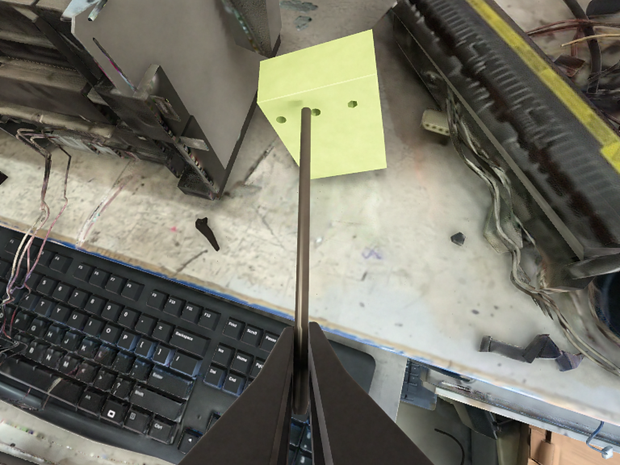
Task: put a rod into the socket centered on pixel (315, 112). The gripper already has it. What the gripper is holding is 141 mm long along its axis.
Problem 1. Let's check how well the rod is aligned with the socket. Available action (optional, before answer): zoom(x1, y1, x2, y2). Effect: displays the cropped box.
zoom(260, 60, 360, 160)
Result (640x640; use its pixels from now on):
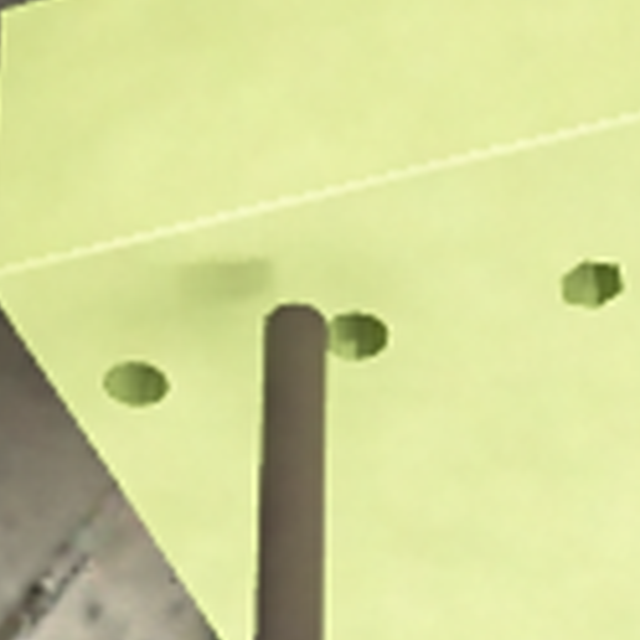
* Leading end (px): (295, 327)
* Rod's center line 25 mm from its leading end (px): (290, 566)
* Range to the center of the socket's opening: 18.1 cm
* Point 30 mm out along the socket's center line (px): (355, 620)
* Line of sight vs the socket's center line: 49.0°
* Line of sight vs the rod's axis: 44.6°
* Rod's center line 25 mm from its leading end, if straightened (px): (292, 580)
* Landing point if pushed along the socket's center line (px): (296, 254)
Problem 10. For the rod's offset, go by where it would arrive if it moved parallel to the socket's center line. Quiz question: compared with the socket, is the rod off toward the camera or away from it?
Toward it
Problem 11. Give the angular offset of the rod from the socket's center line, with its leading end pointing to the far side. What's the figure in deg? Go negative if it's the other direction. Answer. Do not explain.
4.1
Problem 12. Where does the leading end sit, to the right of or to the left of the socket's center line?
Left
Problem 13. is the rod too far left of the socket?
yes
